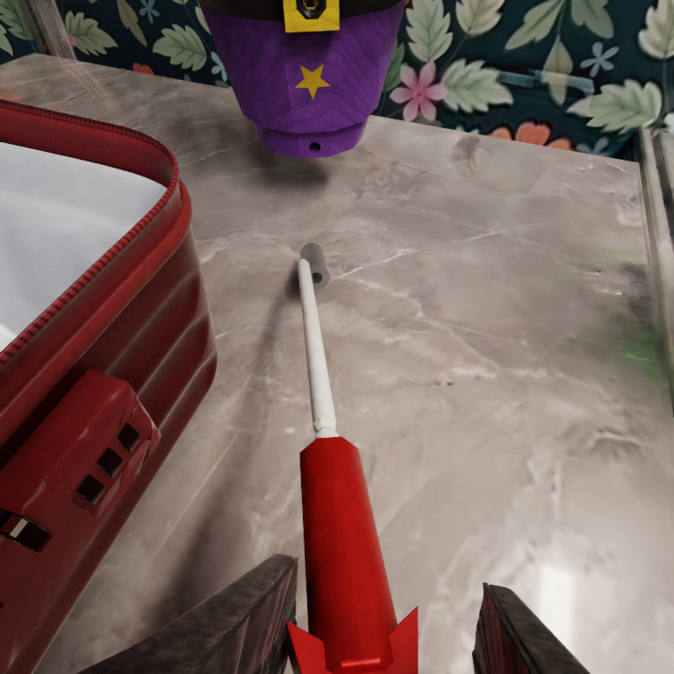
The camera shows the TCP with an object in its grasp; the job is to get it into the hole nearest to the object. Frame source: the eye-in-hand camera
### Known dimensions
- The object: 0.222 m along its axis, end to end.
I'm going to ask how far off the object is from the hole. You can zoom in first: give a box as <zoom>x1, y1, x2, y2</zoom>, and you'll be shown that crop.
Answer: <zoom>260, 200, 360, 300</zoom>
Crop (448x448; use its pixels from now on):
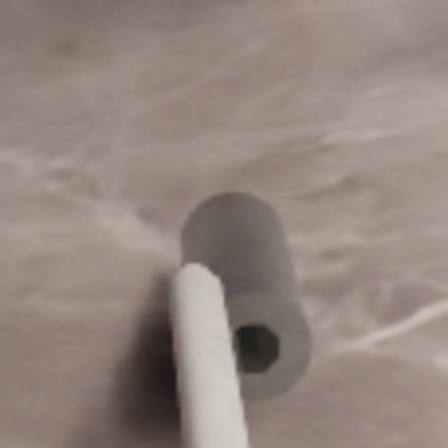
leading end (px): (192, 270)
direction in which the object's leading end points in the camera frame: [-0.11, -0.47, 0.88]
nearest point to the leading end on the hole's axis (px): (255, 359)

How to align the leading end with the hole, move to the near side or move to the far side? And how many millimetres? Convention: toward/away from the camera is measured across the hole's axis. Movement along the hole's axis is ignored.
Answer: 13 mm to the far side

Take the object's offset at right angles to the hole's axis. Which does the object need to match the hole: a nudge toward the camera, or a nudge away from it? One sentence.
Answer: It needs a nudge away from the camera.
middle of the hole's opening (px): (253, 348)

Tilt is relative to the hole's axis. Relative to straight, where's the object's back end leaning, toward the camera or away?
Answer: It's leaning toward the camera.

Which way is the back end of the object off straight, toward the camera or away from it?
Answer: Toward the camera, by 4°.
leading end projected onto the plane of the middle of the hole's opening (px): (190, 260)
